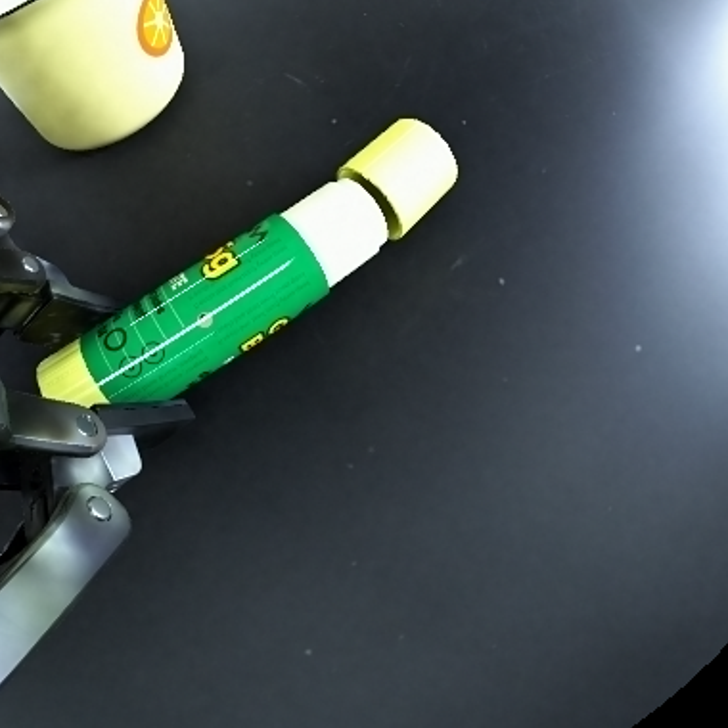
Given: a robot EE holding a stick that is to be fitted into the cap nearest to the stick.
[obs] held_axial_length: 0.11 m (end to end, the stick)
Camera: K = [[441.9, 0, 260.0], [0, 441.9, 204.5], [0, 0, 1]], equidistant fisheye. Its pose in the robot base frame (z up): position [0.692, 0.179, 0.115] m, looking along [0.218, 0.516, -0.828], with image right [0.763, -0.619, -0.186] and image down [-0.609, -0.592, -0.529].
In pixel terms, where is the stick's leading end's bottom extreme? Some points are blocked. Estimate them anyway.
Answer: (385, 242)

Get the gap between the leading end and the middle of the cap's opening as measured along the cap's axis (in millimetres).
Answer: 3.7 mm

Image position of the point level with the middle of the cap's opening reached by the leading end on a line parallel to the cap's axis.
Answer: (370, 203)

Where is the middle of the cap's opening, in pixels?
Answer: (368, 204)

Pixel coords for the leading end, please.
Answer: (362, 210)

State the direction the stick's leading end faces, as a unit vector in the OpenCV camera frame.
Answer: [0.82, -0.52, 0.22]

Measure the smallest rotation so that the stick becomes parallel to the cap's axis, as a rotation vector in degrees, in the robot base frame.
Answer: [0, -3, 5]

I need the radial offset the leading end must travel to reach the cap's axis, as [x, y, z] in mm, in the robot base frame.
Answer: [0.0, 1.0, -1.6]

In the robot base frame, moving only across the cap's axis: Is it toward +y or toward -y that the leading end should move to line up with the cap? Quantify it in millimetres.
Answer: +y, 1.0 mm

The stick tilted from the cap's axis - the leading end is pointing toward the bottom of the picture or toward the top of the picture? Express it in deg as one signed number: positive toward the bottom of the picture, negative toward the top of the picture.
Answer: 6

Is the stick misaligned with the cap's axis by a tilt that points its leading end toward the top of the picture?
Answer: no

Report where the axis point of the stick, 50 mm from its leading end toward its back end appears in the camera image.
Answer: (231, 300)

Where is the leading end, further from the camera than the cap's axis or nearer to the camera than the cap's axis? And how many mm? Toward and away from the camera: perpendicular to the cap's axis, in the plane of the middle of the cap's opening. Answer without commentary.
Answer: nearer, 1.9 mm
